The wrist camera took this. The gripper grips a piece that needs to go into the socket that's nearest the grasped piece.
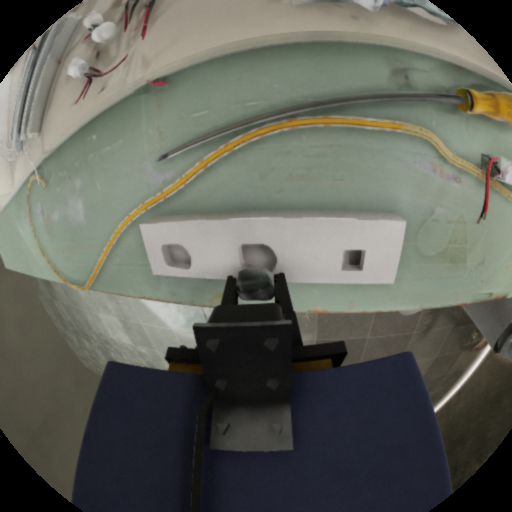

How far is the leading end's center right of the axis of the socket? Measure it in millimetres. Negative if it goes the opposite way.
4.9
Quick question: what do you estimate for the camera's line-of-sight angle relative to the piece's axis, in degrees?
41
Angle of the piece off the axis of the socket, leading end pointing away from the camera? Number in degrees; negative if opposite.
-5
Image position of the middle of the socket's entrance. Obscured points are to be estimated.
[257, 258]
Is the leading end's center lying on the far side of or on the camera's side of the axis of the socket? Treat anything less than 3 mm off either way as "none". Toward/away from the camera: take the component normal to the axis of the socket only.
far side
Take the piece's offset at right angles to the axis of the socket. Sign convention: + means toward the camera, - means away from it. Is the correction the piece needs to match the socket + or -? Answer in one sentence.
The correction is +.
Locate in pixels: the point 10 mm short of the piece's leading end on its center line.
[257, 288]
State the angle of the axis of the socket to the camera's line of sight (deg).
29
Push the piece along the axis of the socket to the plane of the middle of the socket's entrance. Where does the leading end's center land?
[258, 275]
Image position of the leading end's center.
[256, 278]
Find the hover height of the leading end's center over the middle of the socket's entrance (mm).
5.2
